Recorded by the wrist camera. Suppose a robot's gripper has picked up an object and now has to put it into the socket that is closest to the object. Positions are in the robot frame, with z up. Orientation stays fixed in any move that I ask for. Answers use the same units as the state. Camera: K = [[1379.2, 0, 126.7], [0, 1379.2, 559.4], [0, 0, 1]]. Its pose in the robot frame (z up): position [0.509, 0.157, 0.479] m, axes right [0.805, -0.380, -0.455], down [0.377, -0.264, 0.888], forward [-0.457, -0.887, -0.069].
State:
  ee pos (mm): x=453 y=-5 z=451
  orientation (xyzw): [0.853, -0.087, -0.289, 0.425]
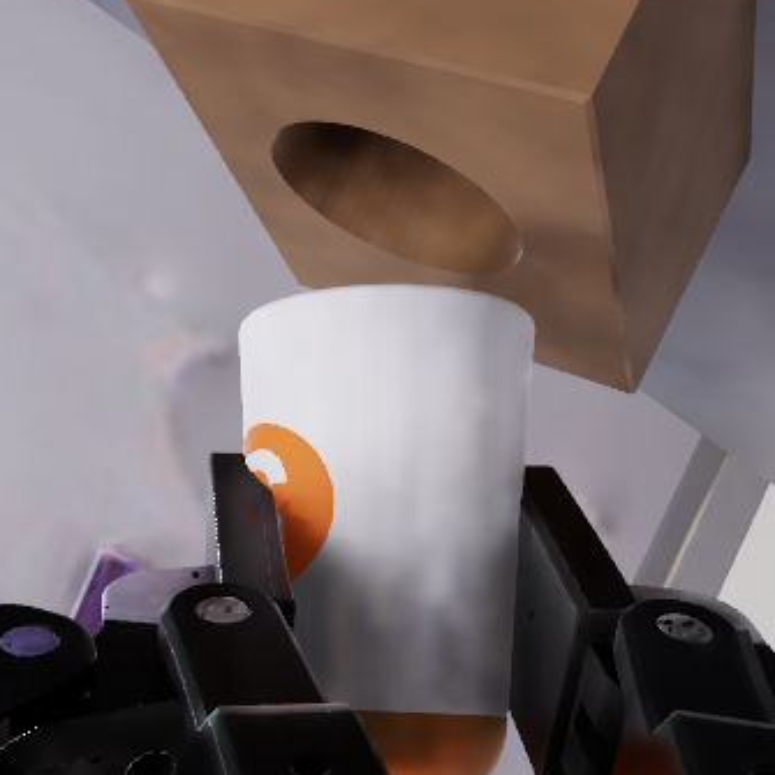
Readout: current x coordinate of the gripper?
453
